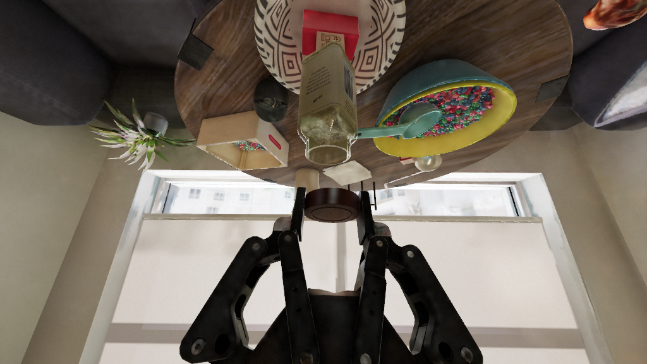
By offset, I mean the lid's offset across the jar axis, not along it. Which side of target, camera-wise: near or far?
Far.

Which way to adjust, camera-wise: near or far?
Near.

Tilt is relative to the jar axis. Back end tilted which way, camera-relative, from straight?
Toward the camera.

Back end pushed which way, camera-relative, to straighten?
Away from the camera.

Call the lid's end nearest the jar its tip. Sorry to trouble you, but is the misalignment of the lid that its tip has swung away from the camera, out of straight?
Yes

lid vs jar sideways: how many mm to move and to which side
3.4 mm, left

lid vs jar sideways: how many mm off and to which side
3.4 mm, right

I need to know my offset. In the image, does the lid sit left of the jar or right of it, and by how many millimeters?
Right of it, 3.4 mm
